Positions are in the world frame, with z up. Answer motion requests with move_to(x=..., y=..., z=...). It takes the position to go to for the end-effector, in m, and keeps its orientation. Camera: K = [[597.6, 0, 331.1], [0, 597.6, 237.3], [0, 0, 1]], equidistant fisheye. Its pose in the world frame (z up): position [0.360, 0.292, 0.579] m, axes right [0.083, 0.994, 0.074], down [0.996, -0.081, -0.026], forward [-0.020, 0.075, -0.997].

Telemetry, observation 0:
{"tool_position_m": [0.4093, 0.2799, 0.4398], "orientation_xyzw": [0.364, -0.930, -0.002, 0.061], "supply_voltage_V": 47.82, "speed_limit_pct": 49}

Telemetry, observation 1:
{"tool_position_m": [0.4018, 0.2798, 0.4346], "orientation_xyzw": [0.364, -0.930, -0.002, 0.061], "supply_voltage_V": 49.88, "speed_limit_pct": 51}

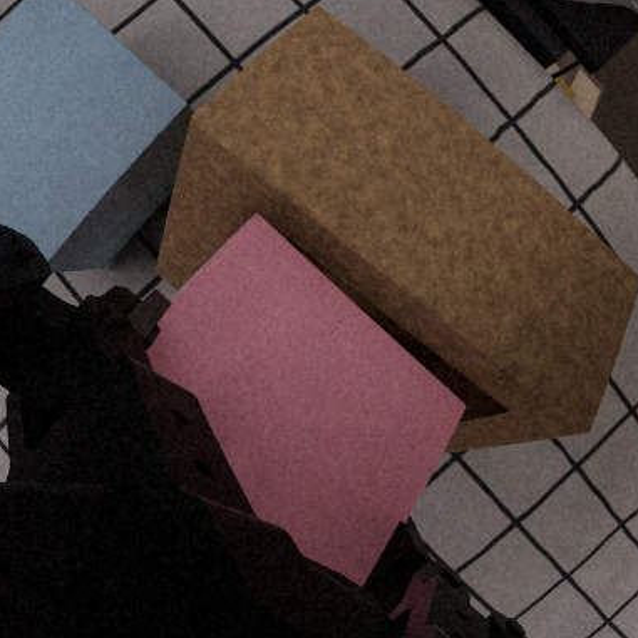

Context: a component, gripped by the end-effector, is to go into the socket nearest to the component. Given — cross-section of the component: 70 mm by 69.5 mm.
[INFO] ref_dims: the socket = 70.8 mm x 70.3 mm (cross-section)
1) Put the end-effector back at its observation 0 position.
move_to(x=0.4093, y=0.2799, z=0.4398)
